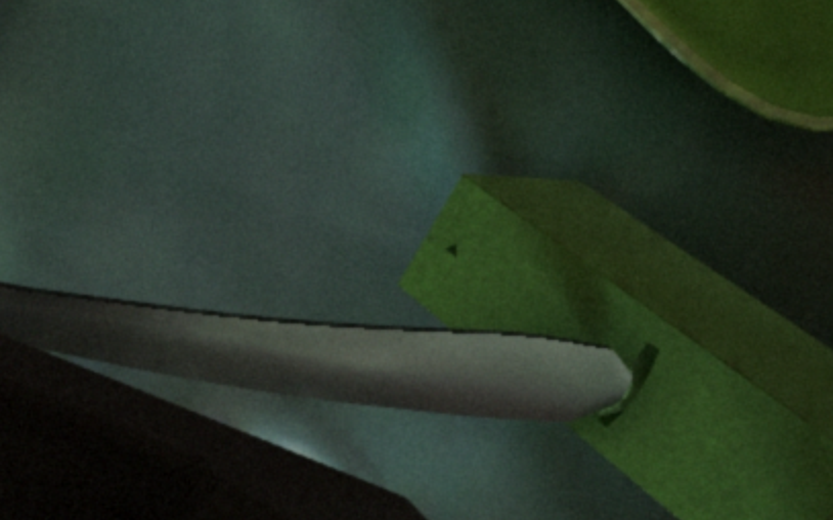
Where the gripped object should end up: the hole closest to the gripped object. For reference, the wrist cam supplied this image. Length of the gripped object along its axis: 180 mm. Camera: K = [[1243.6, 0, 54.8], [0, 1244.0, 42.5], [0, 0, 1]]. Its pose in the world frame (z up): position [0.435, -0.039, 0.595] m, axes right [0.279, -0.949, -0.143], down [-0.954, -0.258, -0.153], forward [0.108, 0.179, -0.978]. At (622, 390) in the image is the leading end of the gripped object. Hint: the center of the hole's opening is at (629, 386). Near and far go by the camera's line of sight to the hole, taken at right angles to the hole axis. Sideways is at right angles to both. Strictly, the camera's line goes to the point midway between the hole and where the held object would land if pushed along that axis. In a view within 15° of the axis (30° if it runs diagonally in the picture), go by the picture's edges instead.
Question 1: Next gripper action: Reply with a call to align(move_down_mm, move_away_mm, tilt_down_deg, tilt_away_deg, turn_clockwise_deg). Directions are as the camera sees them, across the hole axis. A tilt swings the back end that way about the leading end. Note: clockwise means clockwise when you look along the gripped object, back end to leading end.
align(-0.3, 0.2, 11, -8, 0)
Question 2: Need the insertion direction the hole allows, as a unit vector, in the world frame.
[0.18, -0.60, -0.78]
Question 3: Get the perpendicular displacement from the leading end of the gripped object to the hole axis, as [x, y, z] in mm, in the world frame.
[0.2, 0.2, -0.1]
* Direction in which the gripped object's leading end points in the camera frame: [0.83, 0.22, 0.51]
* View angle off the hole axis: 24 degrees
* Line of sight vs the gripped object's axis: 33 degrees
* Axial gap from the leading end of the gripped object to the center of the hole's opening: 0.003 m
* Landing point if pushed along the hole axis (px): (630, 388)
